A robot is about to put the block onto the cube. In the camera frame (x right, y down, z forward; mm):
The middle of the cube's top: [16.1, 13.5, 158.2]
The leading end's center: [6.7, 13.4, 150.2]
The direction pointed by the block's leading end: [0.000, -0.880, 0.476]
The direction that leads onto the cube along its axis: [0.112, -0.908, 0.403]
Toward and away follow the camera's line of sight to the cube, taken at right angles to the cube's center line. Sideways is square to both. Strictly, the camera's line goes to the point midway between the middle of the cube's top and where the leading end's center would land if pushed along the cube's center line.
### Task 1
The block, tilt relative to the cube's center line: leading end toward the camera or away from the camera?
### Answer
away
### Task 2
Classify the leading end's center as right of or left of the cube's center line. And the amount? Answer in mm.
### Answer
left, 8.6 mm
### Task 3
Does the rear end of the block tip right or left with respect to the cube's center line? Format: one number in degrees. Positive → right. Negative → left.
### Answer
7
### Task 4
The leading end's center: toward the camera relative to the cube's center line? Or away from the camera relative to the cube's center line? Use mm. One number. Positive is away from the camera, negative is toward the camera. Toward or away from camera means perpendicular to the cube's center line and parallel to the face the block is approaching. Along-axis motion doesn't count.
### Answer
-7.8
